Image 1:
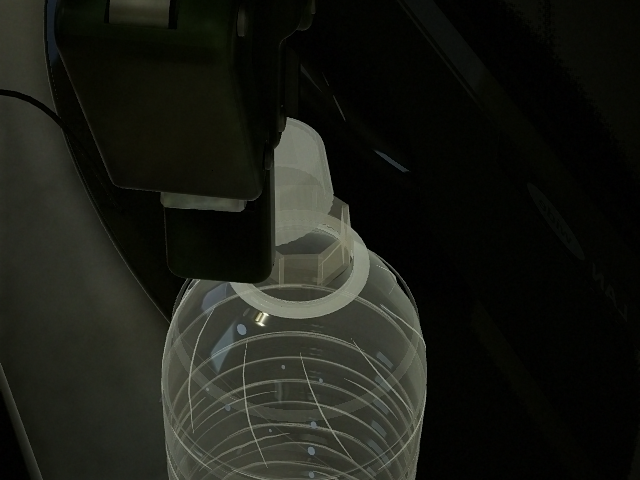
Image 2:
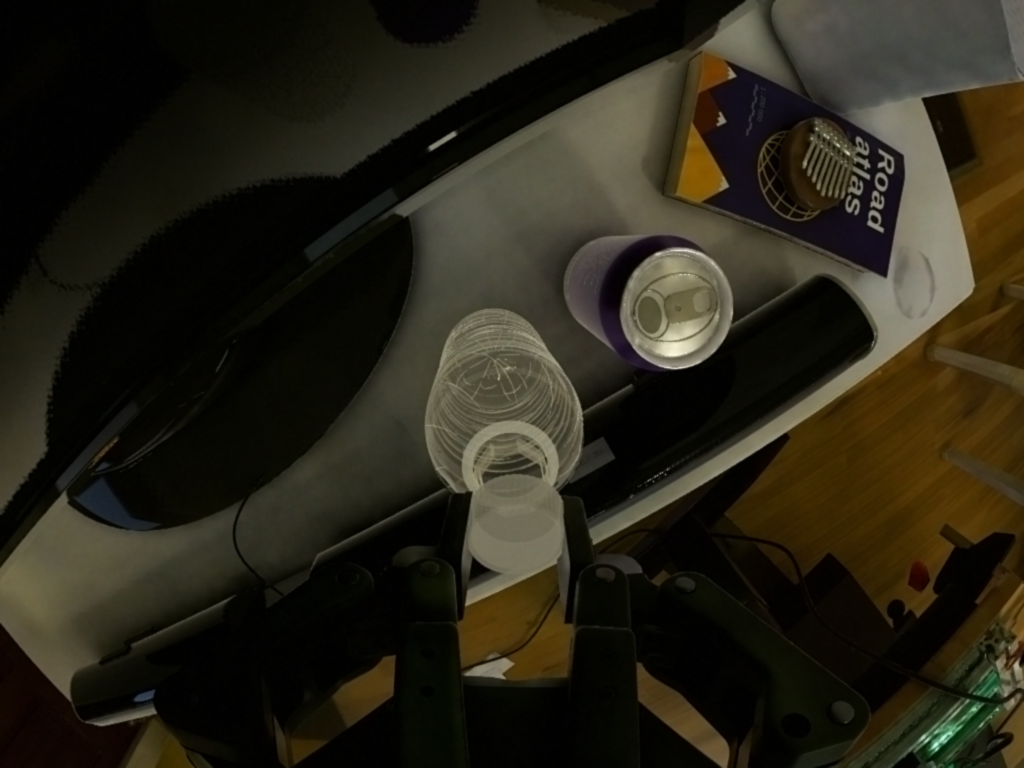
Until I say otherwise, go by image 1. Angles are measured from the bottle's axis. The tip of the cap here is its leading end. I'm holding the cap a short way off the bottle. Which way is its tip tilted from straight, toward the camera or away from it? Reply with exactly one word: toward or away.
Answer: toward
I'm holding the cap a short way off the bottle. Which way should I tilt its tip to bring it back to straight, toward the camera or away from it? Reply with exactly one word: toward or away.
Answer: away
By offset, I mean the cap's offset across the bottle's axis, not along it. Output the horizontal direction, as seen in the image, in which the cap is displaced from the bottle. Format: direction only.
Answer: left
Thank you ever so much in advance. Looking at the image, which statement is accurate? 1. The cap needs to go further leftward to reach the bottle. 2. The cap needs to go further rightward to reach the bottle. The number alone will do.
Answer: 2
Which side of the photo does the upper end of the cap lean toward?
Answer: The left.
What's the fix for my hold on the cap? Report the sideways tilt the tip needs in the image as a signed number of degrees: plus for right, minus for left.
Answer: -9.2°
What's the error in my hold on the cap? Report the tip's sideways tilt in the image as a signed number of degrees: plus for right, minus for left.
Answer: 9.2°
